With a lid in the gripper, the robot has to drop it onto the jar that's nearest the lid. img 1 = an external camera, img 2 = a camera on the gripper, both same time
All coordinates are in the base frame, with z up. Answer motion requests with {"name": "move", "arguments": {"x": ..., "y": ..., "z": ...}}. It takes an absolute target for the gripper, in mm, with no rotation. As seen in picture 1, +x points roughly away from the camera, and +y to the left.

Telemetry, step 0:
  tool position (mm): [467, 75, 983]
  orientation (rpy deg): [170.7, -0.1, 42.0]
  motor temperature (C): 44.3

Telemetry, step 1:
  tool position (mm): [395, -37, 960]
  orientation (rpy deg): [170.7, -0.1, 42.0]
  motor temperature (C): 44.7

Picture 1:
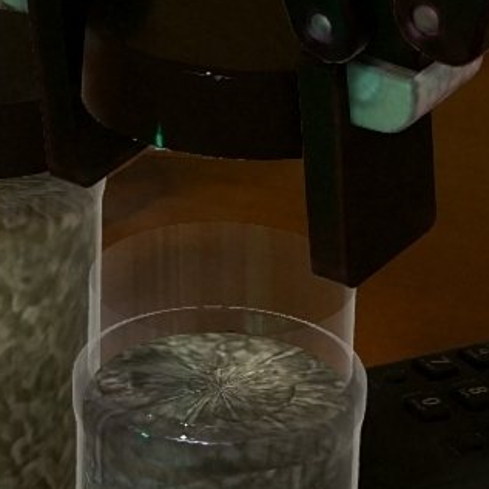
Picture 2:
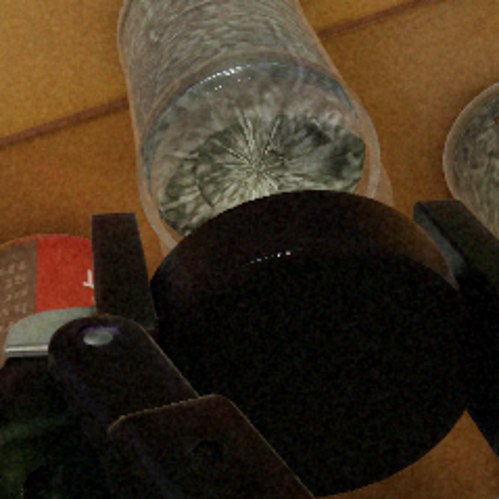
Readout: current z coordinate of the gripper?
960
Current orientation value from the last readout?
[170.7, -0.1, 42.0]
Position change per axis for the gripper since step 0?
[-72, -112, -23]
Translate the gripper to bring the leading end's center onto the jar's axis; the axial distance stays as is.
{"name": "move", "arguments": {"x": 398, "y": -36, "z": 960}}
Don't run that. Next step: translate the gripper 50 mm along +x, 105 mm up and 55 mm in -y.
{"name": "move", "arguments": {"x": 445, "y": -92, "z": 1065}}
